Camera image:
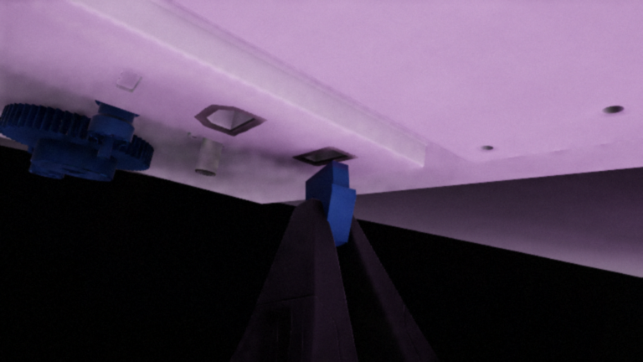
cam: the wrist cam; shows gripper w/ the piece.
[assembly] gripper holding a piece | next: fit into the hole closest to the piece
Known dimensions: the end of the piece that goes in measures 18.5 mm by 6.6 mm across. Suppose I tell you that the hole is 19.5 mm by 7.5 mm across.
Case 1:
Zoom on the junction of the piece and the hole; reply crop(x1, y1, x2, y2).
crop(280, 130, 380, 230)
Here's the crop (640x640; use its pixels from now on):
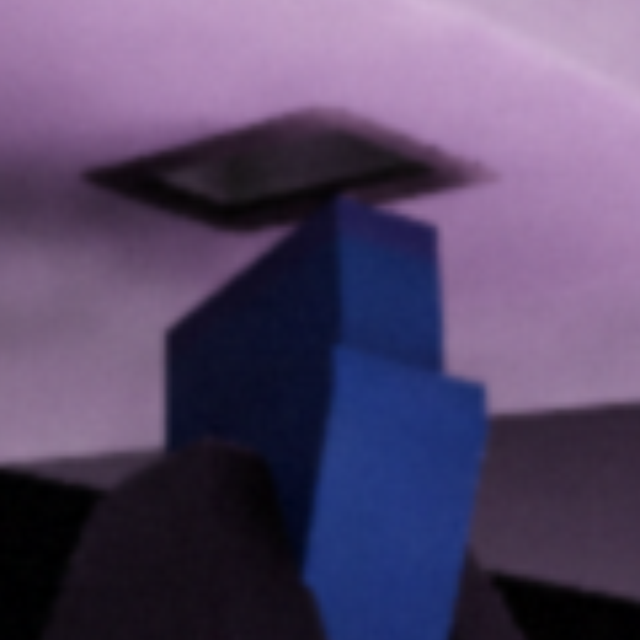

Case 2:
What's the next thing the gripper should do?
Tilt the piece's back end 9° to the left and 13° further from the camera, pivoting on its leading end. Turn it 8° clockwise, as seen from its back end. Shift the piece 1.8 mm to the left and 0.8 mm nearer to the camera. Then slide it straight in.

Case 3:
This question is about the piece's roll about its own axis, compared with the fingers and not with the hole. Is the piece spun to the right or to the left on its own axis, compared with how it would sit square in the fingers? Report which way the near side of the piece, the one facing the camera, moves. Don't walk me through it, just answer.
Left

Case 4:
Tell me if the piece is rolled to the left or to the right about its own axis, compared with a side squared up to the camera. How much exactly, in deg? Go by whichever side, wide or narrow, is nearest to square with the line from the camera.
33° right

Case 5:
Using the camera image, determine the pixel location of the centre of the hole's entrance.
[278, 177]

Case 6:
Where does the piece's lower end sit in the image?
[295, 280]

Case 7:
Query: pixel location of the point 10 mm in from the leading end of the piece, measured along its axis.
[300, 445]

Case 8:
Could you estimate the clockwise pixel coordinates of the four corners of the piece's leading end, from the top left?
[163, 330], [336, 195], [439, 225], [260, 354]

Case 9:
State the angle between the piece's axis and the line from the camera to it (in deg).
63

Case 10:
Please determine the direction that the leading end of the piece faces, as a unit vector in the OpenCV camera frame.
[-0.02, -0.90, 0.44]

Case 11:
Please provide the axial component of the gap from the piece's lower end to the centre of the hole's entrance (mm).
5.5

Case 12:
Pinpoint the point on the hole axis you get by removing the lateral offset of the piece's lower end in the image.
[263, 271]

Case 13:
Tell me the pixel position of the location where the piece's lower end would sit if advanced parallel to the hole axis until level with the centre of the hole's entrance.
[309, 186]
